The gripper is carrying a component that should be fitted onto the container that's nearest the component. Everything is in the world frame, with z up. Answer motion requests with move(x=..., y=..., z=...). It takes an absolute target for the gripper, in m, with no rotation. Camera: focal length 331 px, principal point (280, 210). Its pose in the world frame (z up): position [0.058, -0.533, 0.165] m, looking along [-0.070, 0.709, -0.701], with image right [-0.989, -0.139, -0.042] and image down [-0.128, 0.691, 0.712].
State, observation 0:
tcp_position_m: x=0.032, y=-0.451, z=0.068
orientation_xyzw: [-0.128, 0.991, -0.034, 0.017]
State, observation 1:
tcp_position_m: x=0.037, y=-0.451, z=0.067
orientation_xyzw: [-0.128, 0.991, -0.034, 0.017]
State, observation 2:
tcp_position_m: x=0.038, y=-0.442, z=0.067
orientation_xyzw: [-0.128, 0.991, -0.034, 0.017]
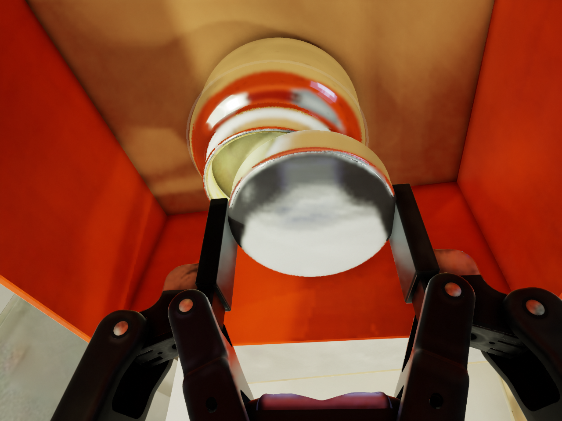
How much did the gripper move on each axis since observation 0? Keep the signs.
x=0.006, y=0.009, z=-0.001
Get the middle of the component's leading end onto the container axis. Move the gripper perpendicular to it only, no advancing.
move(x=0.053, y=-0.442, z=0.067)
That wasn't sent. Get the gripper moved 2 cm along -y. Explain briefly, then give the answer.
Now at x=0.038, y=-0.442, z=0.067
Move by x=0.000, y=-0.020, z=0.000
x: 0.038 + 0.000 = 0.038
y: -0.442 - 0.020 = -0.462
z: 0.067 + 0.000 = 0.067
Answer: move(x=0.038, y=-0.462, z=0.067)
